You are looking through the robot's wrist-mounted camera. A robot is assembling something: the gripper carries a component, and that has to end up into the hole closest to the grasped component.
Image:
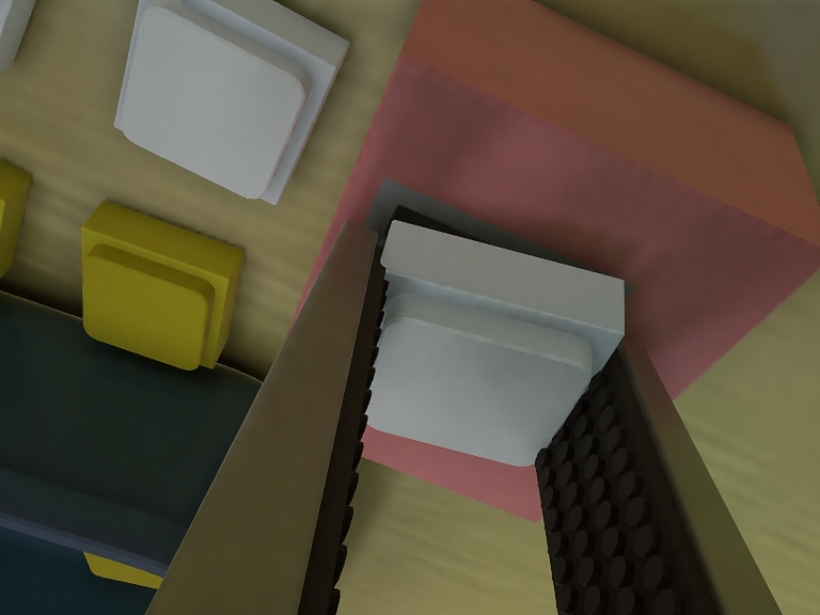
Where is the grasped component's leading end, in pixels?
(479, 322)

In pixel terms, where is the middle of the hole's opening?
(457, 320)

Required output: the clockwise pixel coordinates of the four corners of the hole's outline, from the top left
(397, 203), (604, 293), (504, 412), (330, 342)

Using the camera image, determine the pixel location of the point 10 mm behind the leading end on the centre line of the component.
(470, 377)

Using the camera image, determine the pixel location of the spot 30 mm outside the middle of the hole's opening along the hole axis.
(425, 484)

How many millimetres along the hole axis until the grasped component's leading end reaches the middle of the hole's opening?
4.7 mm

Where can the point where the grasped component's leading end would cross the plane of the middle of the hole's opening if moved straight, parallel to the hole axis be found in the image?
(483, 301)

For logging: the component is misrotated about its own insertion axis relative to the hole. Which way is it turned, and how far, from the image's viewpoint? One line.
counterclockwise 10.4 degrees

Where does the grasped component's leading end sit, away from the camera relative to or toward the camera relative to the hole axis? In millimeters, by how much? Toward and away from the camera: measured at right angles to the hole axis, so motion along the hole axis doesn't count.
toward, 4.9 mm

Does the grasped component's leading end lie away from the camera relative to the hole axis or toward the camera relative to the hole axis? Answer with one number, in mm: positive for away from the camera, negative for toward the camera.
-4.9

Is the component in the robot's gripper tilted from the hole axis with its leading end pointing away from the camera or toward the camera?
toward

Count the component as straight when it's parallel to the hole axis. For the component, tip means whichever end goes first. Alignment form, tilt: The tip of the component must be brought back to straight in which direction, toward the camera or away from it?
The tip must be brought back 4.4° away from the camera.

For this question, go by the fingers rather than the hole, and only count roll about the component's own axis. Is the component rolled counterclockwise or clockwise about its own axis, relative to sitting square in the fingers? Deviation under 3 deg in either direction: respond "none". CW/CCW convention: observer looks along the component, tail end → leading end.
counterclockwise
